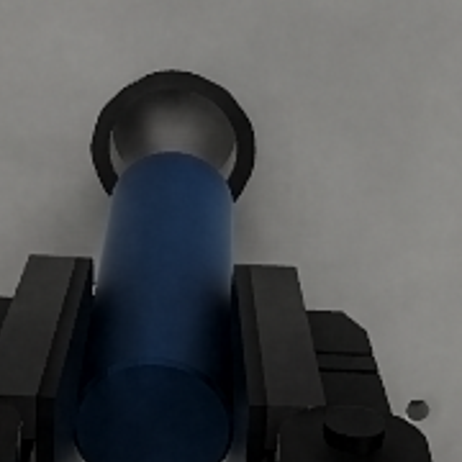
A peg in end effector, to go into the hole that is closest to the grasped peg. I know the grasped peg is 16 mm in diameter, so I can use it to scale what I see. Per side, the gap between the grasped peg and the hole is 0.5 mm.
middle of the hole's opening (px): [173, 149]
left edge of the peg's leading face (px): [110, 202]
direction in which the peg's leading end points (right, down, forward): [0.00, -0.39, 0.92]
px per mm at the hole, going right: 7.5
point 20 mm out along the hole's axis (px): [169, 205]
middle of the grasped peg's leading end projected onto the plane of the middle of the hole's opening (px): [173, 186]
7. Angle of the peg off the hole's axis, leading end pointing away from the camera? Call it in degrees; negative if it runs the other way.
-4
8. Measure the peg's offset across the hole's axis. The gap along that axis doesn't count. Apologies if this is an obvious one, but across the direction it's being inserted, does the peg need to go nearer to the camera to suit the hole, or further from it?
nearer
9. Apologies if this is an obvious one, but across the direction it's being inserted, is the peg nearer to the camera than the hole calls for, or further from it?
further
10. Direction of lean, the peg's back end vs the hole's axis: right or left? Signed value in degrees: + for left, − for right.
+1
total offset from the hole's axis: 5.2 mm
